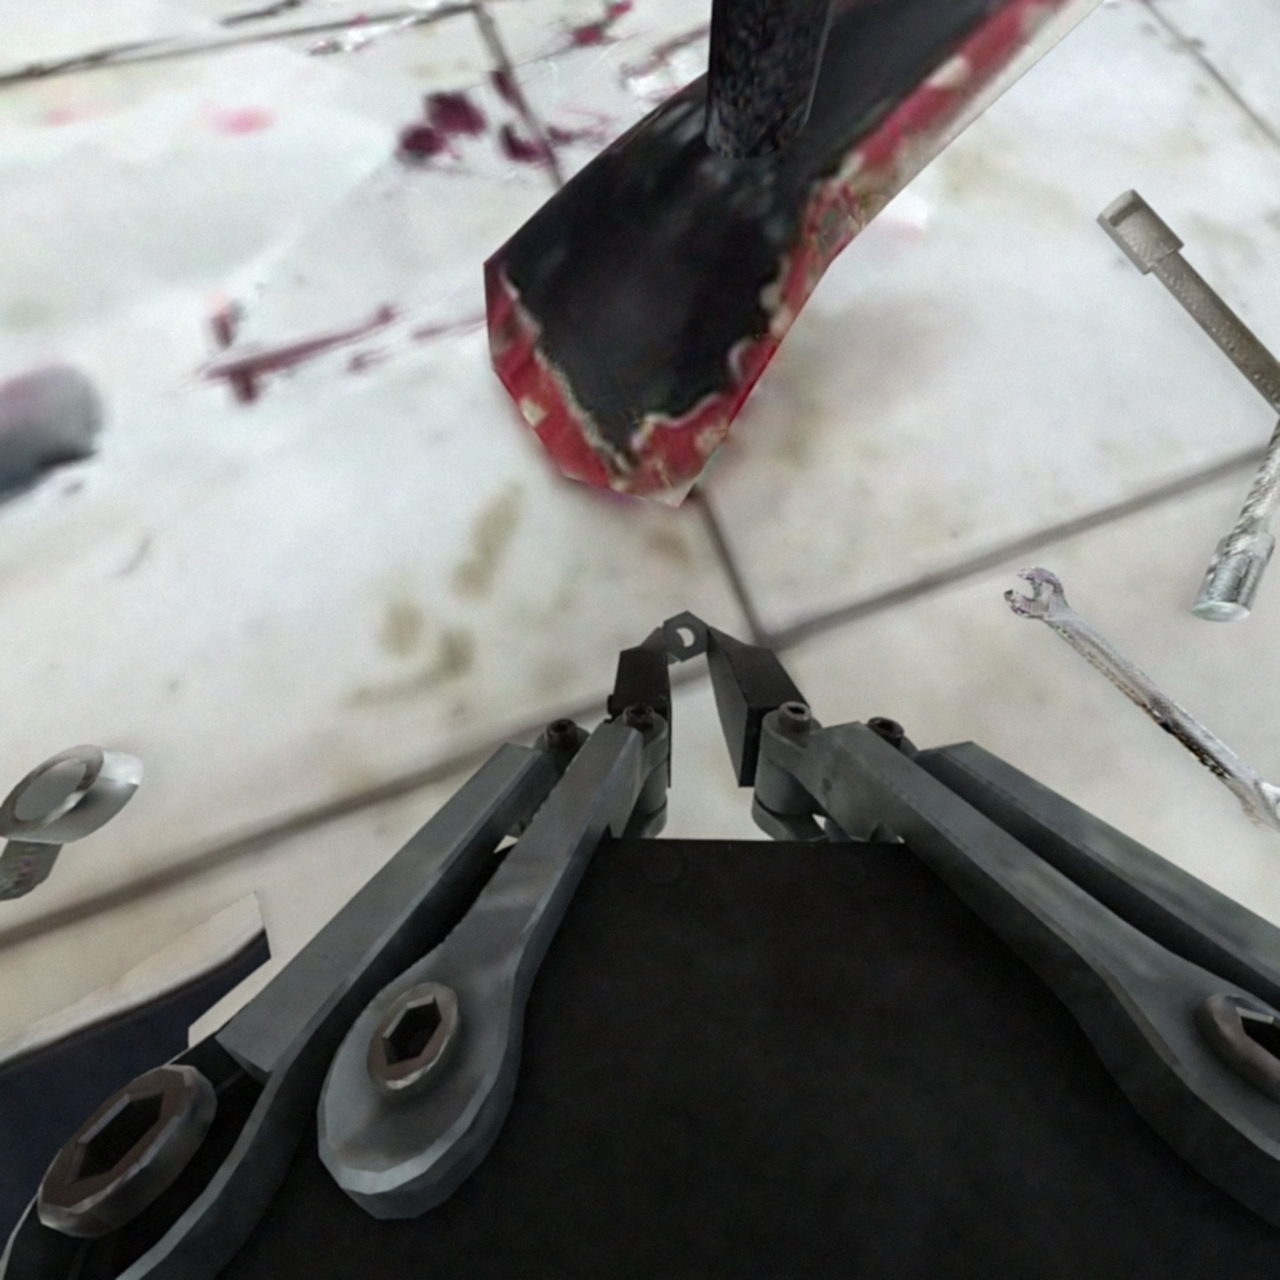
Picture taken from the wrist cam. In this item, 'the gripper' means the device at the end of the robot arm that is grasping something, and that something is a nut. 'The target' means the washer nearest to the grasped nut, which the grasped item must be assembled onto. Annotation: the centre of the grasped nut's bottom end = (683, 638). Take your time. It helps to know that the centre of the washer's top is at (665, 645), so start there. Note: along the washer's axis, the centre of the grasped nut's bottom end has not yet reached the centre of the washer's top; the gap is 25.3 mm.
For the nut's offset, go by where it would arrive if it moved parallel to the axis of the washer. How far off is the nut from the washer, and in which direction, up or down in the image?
2 mm down
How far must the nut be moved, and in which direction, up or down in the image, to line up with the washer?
2 mm up
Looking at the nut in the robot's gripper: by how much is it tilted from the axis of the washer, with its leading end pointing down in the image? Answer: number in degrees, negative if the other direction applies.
-5
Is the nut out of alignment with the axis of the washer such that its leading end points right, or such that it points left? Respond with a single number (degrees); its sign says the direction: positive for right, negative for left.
4
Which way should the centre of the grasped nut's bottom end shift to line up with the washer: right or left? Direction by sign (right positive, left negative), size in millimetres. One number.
-4
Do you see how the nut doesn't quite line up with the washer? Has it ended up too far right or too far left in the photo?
It's ended up too far right.
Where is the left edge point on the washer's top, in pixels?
(646, 645)
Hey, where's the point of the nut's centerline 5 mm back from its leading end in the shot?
(684, 636)
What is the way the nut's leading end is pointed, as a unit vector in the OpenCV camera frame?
[0.03, 0.12, 0.99]
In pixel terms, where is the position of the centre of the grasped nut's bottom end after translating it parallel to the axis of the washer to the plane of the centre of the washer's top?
(674, 650)
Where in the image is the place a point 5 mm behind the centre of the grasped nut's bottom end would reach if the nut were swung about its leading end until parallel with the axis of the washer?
(685, 635)
